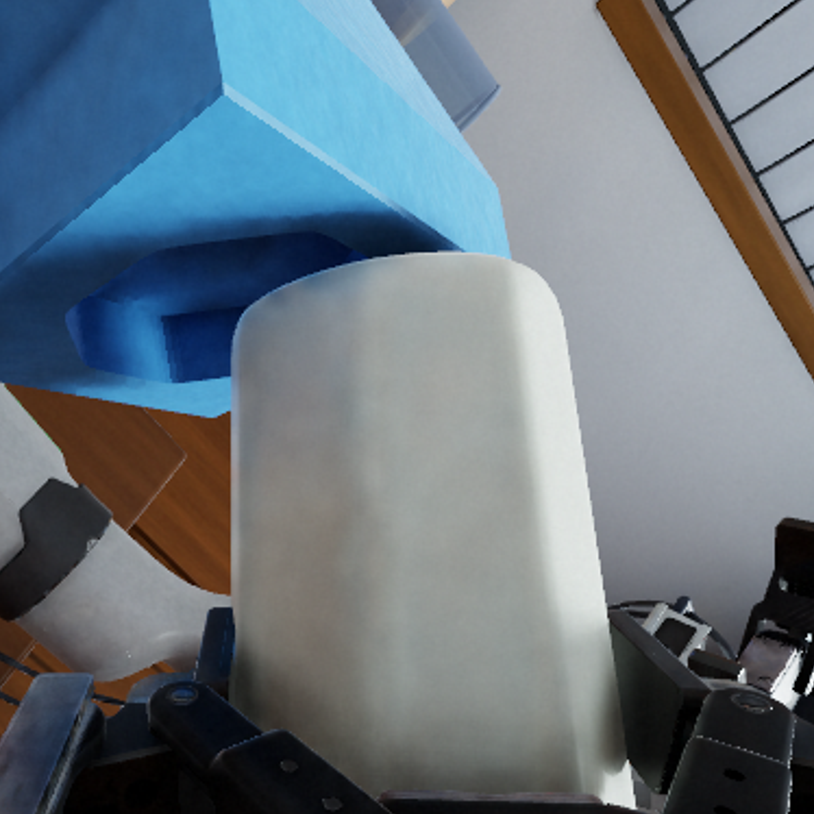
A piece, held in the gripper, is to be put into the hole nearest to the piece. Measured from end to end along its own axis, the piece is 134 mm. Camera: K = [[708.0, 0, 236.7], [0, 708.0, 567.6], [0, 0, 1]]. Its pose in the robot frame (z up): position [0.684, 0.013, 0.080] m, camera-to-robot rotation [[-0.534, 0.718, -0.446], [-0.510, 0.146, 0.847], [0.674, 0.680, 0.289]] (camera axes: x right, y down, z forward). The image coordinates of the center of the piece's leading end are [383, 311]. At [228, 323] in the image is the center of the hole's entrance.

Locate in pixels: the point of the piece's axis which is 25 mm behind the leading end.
[391, 427]
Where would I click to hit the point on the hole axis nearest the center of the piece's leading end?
[231, 343]
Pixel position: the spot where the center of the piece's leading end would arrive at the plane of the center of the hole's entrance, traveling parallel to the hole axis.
[379, 290]
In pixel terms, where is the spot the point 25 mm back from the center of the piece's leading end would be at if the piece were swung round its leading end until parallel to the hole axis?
[403, 423]
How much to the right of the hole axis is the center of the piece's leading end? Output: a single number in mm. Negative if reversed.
+33.7
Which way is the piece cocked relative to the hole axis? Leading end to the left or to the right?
Right
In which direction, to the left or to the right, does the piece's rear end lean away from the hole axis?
Left
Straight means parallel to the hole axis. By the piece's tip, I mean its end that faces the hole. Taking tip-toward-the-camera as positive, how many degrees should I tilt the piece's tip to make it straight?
-4.8 degrees
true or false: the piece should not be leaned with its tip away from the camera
false
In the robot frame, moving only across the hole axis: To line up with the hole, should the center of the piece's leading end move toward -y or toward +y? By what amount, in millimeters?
21.6 mm +y
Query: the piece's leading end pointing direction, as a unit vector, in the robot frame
[-0.67, -0.13, -0.73]
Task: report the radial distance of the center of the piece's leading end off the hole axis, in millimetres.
33.7
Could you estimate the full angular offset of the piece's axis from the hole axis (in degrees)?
7.3
